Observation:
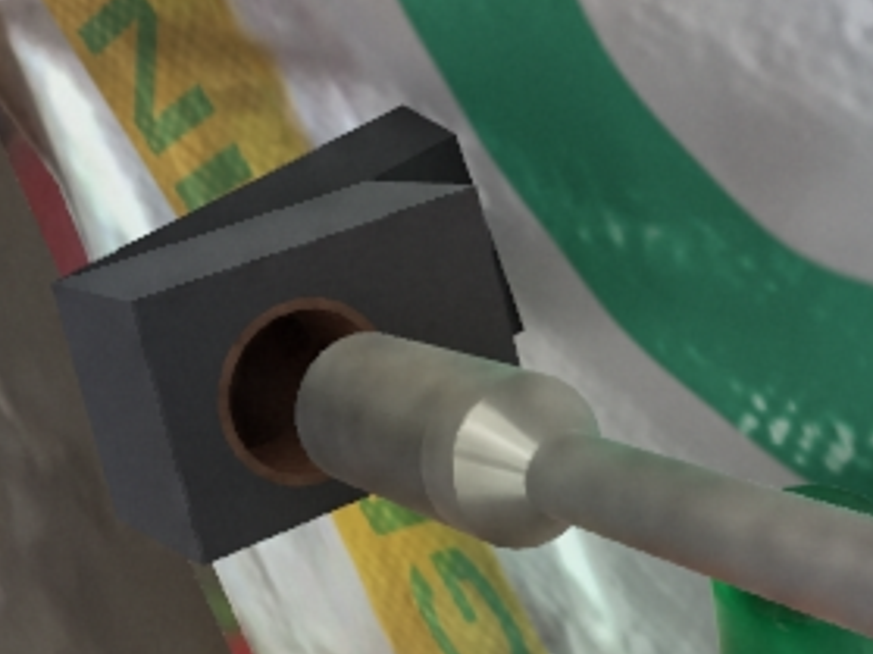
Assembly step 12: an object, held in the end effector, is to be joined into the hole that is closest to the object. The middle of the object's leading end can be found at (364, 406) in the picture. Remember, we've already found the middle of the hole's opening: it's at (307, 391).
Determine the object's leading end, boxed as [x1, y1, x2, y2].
[293, 331, 431, 482]

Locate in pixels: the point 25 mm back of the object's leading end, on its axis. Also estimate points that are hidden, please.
(469, 443)

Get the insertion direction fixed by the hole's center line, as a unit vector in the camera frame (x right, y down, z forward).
[-0.52, 0.01, 0.85]

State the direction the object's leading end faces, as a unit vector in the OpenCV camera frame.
[-0.51, -0.02, 0.86]

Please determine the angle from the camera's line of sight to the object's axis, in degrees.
26

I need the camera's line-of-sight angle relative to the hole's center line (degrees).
25

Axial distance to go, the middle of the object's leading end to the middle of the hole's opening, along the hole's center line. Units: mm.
21.8 mm

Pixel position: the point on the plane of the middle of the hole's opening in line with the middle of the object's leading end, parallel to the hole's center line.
(286, 384)

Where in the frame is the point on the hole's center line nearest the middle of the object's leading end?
(386, 414)

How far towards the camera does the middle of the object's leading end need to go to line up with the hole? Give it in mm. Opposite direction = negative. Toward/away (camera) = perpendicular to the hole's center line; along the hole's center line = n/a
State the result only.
-2.9

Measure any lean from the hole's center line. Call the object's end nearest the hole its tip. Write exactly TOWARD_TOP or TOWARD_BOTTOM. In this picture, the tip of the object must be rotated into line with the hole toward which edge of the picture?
TOWARD_BOTTOM

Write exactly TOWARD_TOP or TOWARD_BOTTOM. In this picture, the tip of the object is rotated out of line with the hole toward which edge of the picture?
TOWARD_TOP
